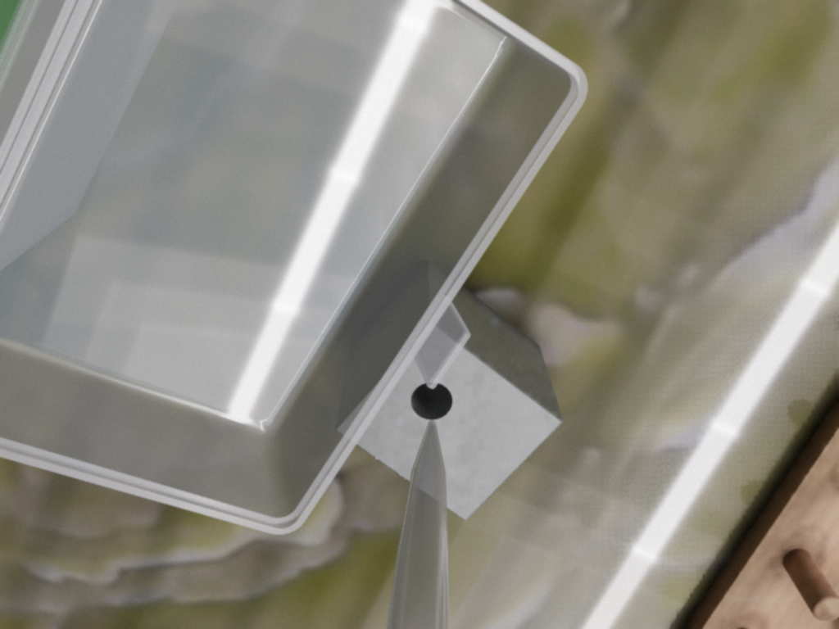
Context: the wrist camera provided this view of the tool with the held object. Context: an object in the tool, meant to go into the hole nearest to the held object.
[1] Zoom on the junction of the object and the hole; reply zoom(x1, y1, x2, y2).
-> zoom(380, 350, 520, 490)
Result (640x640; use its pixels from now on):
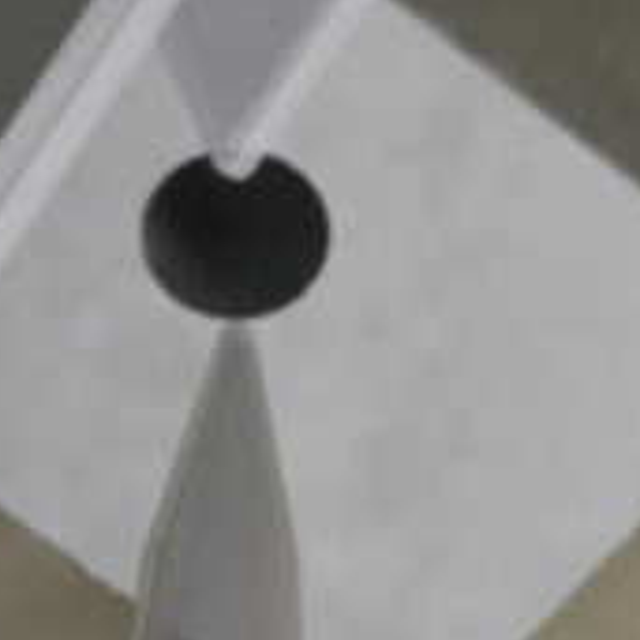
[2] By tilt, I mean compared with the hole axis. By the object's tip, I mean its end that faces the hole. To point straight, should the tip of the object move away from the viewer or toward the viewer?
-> toward
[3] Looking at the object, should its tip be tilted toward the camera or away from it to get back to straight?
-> toward
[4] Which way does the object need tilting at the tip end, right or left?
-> Left
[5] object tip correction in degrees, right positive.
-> -2
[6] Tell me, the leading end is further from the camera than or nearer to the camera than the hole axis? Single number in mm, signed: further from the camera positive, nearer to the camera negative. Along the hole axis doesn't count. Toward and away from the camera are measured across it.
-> 6.1
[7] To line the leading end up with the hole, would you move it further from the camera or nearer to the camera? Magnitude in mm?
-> nearer, 6.1 mm
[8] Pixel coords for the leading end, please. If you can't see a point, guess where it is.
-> [236, 334]
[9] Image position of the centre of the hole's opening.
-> [235, 235]
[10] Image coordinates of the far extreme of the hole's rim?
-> [237, 320]
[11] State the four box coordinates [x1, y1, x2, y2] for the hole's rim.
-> [140, 148, 330, 320]
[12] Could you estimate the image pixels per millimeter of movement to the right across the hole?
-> 16.3
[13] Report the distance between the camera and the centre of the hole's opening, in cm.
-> 25.0 cm
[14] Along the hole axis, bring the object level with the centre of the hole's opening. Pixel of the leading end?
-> [236, 324]
